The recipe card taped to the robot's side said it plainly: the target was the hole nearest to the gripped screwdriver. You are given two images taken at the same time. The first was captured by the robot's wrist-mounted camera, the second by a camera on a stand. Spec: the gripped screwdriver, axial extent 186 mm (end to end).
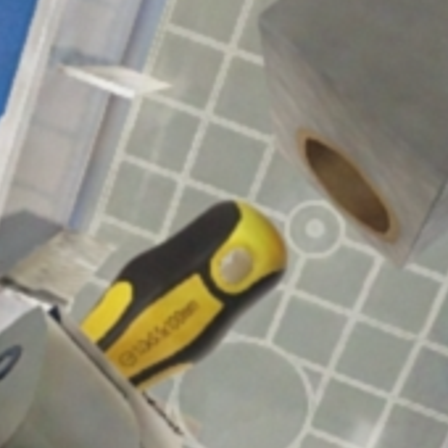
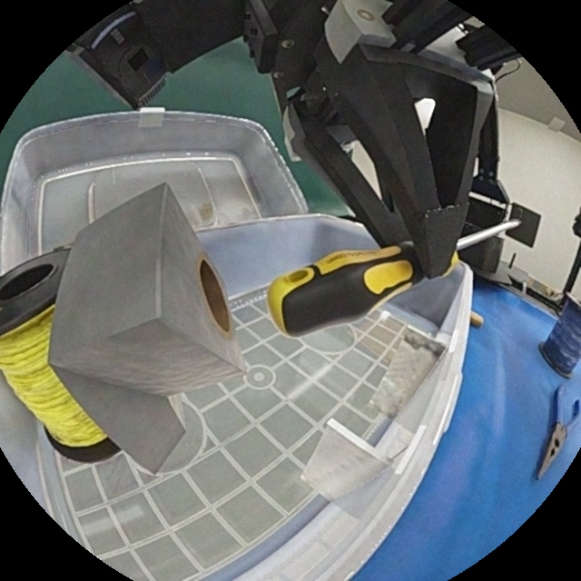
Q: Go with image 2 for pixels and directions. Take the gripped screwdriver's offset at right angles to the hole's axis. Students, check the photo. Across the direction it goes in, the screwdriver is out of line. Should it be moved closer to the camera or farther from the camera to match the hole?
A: Closer
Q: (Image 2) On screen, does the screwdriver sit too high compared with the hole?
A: No
